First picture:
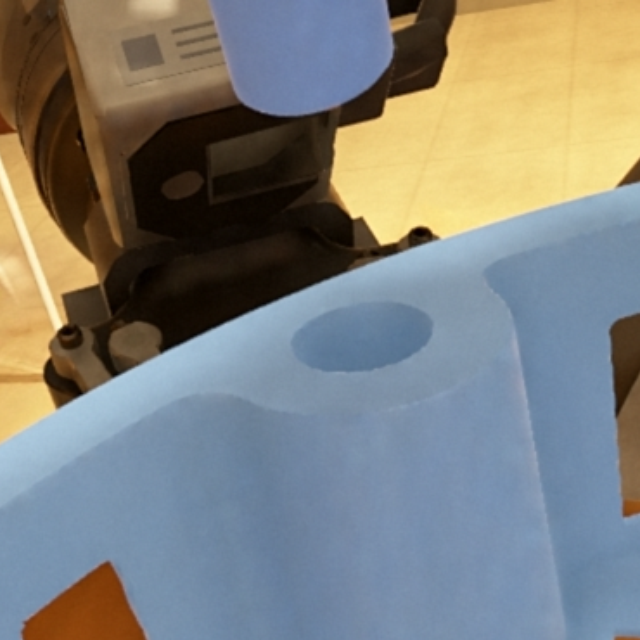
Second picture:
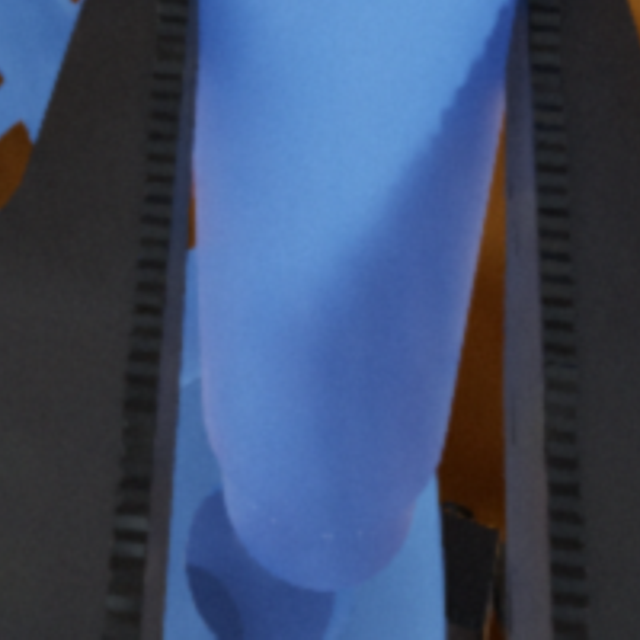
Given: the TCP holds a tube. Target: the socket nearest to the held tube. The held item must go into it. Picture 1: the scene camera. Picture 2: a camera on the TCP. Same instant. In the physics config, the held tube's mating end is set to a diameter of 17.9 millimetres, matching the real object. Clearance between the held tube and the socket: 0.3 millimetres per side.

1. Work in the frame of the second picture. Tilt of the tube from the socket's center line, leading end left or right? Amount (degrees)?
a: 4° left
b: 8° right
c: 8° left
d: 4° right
b

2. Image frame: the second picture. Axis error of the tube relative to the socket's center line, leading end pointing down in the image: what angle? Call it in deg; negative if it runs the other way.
10

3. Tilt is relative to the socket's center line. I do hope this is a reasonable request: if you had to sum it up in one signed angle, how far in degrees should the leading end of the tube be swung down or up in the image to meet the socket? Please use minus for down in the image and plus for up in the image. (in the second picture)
+10°

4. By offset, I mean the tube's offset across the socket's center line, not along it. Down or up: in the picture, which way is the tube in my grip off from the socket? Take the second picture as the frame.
up

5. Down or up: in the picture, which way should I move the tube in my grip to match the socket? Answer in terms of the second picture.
down
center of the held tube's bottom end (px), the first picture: [314, 74]
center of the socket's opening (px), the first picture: [361, 335]
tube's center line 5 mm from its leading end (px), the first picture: [304, 30]
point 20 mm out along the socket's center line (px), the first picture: [340, 186]
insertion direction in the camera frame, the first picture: [0.17, 0.77, 0.62]
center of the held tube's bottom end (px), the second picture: [318, 487]
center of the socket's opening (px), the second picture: [271, 563]
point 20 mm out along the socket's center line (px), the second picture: [305, 535]
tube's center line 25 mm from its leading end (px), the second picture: [325, 380]
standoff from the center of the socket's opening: 33.6 mm
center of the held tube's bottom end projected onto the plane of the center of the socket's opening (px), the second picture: [260, 539]
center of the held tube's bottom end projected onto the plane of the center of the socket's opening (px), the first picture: [353, 344]

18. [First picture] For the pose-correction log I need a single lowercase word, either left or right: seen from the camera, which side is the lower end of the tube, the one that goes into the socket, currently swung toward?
right

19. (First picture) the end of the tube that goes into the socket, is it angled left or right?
right
